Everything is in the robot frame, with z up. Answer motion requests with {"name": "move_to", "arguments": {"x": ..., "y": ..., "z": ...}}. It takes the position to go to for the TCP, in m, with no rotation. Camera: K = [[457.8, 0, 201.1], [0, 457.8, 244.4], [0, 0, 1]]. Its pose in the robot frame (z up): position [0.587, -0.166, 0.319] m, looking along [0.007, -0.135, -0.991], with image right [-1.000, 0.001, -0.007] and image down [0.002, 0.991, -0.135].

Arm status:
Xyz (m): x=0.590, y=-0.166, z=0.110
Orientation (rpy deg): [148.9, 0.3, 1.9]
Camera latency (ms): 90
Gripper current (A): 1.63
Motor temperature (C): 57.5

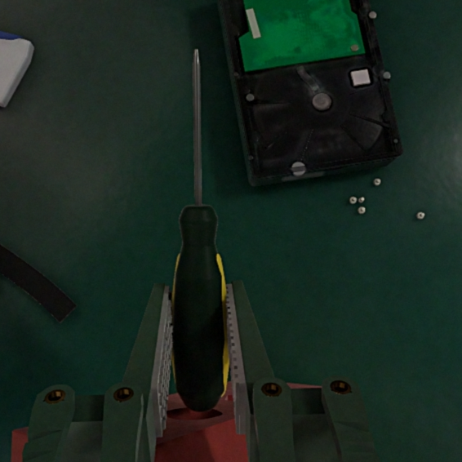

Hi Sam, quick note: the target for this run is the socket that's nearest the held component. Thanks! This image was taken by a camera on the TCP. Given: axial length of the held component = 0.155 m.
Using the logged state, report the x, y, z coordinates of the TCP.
x=0.590, y=-0.166, z=0.110
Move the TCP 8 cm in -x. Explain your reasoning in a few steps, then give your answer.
Now at x=0.590, y=-0.166, z=0.110
Move by x=-0.080, y=0.000, z=0.000
x: 0.590 - 0.080 = 0.510
y: -0.166 + 0.000 = -0.166
z: 0.110 + 0.000 = 0.110
=> {"name": "move_to", "arguments": {"x": 0.510, "y": -0.166, "z": 0.110}}
